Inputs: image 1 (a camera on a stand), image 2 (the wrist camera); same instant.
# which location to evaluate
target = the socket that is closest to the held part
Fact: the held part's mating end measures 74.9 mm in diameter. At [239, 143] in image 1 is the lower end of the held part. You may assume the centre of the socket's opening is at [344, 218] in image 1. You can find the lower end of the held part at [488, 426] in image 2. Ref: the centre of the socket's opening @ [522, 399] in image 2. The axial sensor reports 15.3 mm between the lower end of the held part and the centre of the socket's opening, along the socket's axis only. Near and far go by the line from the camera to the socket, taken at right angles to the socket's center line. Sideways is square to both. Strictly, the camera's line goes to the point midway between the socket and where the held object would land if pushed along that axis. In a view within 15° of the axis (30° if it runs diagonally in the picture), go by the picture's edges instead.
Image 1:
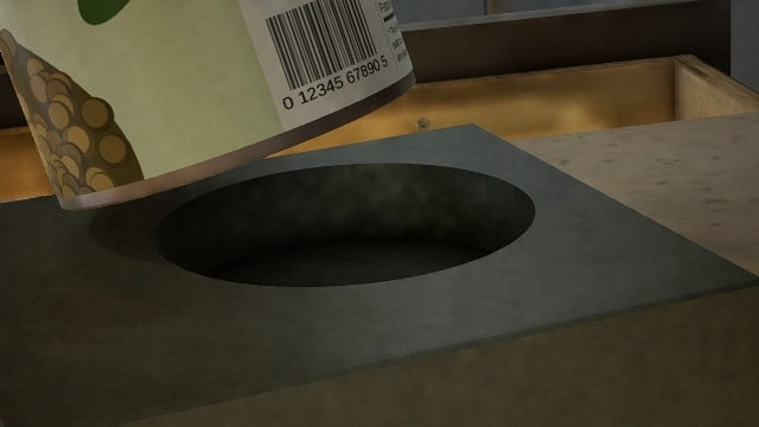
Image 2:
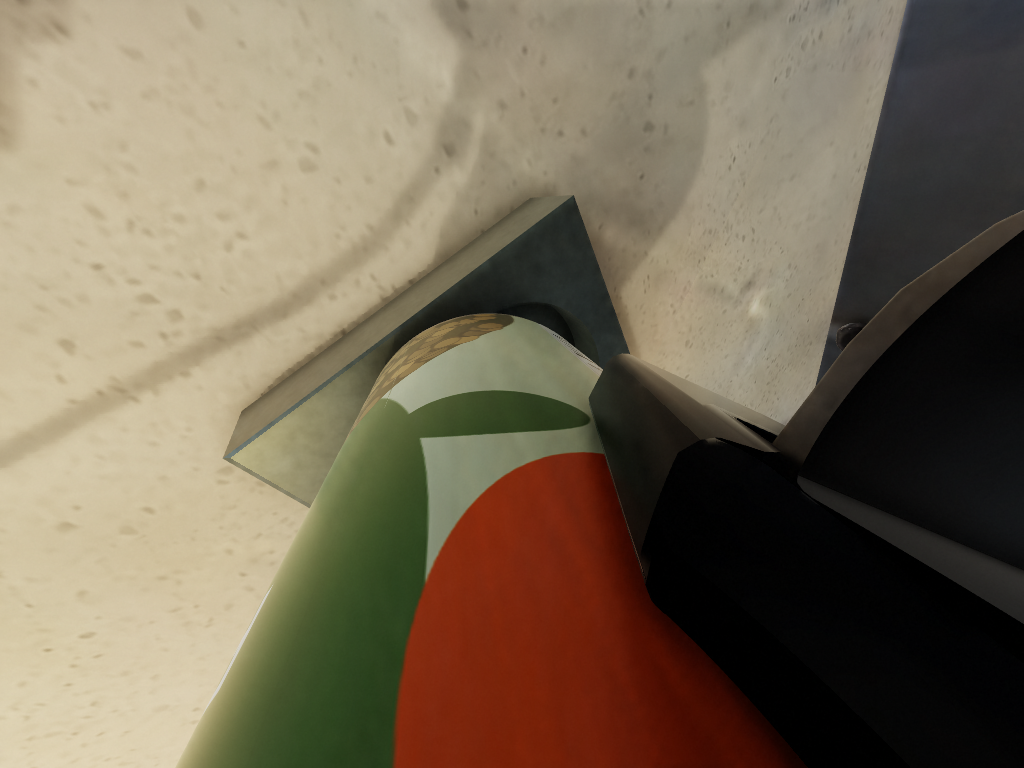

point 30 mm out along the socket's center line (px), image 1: [333, 71]
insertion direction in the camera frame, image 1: [0.07, 0.95, 0.31]
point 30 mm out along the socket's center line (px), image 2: [565, 440]
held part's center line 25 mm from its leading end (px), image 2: [498, 472]
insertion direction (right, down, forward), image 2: [-0.44, -0.40, 0.80]
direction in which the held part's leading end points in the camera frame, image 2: [-0.17, -0.37, 0.91]
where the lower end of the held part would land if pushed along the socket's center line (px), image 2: [472, 405]
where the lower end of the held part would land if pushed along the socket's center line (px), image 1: [246, 215]
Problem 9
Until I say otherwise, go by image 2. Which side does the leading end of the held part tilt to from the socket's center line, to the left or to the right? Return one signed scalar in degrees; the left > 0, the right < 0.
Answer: -10.4
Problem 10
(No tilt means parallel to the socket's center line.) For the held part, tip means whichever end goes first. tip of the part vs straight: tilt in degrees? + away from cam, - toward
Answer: +13.2°
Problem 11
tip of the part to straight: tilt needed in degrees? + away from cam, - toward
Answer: -13.2°
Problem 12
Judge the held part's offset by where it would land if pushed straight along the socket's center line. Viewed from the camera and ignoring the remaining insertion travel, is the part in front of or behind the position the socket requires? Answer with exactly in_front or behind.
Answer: in_front
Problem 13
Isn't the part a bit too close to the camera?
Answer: Yes
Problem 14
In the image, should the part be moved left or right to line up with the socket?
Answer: Right
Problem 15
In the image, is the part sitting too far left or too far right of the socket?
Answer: Left
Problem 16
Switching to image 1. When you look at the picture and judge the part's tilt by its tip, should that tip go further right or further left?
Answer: The tip should go further left.
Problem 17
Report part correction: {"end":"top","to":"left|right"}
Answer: {"end":"top","to":"right"}
